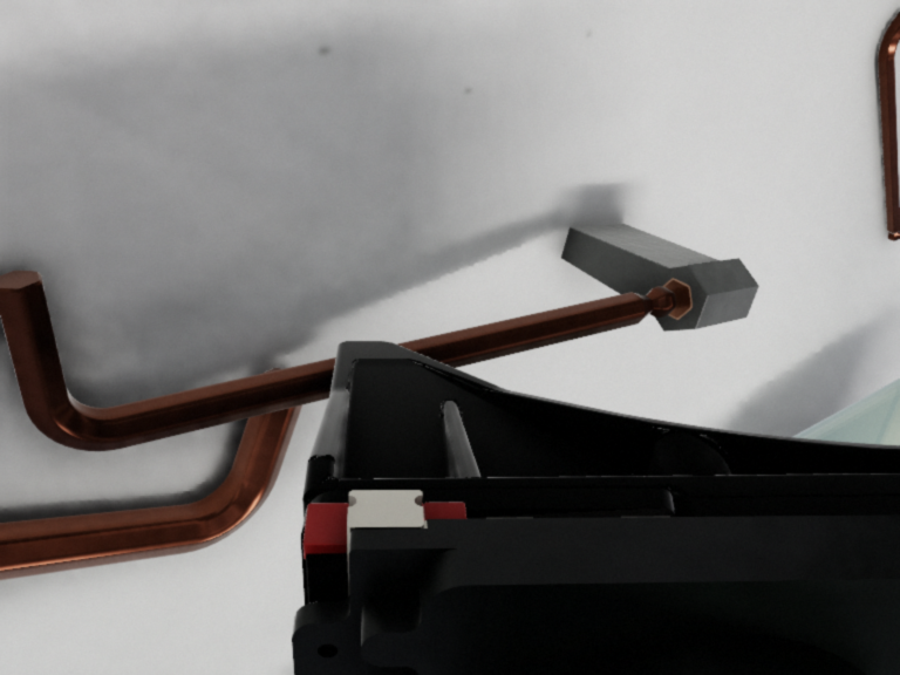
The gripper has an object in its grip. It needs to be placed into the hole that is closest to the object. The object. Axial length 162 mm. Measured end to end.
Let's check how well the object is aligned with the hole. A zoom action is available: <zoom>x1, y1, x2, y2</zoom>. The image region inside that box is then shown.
<zoom>610, 240, 730, 360</zoom>
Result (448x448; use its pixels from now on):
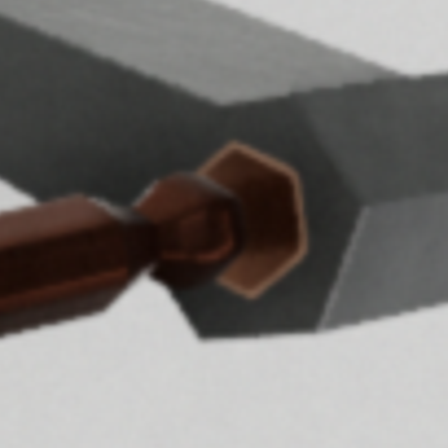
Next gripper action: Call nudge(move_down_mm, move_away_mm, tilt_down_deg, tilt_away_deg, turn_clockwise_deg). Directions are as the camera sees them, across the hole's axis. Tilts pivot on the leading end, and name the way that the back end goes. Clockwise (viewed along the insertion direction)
nudge(0.0, -0.2, -2, -17, 0)
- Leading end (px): (227, 222)
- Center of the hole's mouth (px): (242, 220)
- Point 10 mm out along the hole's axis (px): (165, 234)
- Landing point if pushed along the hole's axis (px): (240, 220)
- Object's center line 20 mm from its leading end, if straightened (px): (66, 251)
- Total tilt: 17°
